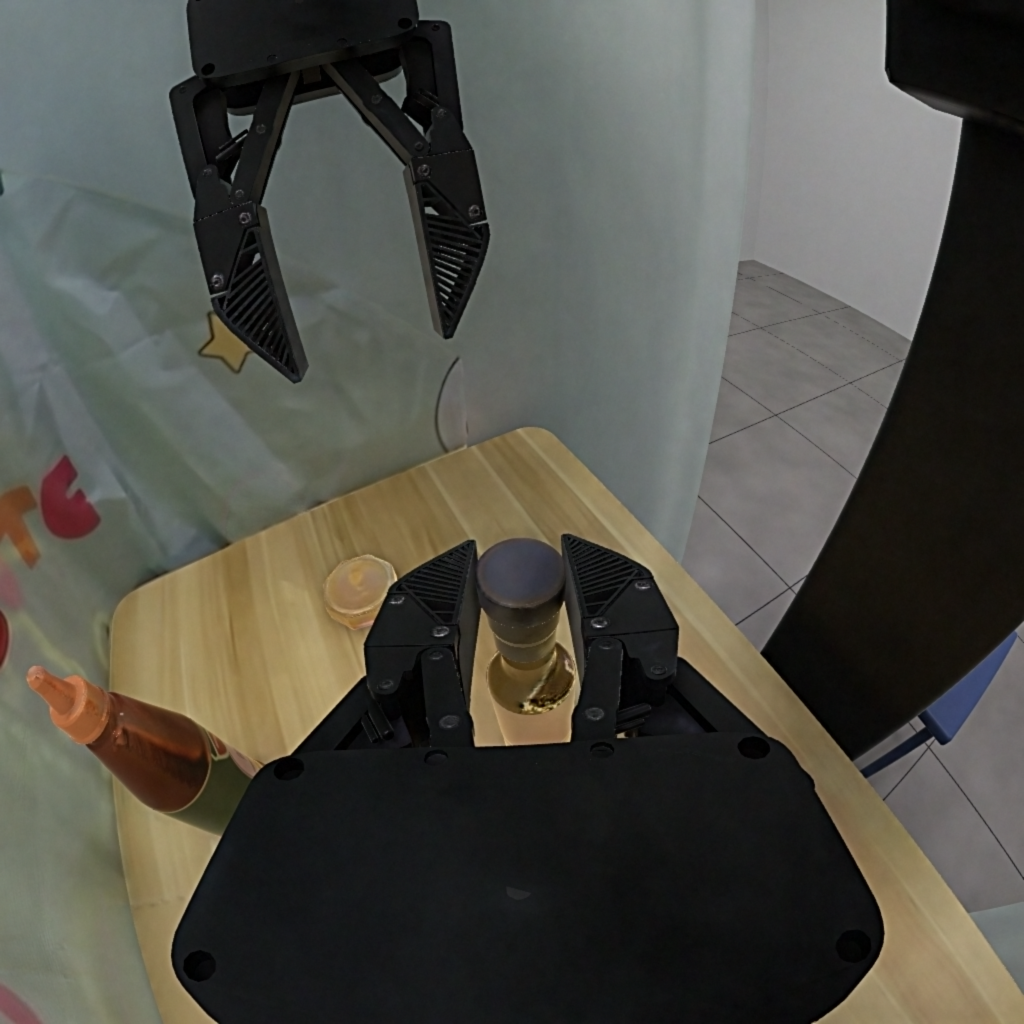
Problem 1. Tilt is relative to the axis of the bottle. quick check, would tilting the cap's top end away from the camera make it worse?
yes
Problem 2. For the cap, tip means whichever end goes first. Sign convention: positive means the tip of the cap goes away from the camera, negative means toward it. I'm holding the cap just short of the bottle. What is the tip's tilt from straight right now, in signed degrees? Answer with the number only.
-2
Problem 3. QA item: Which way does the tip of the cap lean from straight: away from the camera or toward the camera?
The tip leans 2° toward the camera.
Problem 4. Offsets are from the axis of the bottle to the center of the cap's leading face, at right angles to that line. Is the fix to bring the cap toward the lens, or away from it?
Away from the lens, 3.0 mm.
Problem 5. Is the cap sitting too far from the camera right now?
No
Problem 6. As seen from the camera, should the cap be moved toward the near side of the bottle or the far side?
far
